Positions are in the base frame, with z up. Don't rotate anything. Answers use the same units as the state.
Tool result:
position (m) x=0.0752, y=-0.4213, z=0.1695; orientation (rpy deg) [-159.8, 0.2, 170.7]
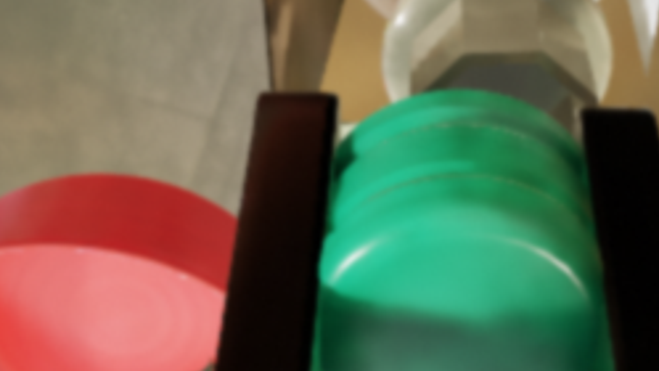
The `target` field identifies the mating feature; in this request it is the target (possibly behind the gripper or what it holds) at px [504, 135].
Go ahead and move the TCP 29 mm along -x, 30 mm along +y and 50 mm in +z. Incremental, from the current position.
x=-0.0290, y=0.0300, z=0.0500
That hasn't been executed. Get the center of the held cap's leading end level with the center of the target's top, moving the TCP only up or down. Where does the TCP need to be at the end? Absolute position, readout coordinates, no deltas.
x=0.0752, y=-0.4213, z=0.1593
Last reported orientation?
[-159.8, 0.2, 170.7]
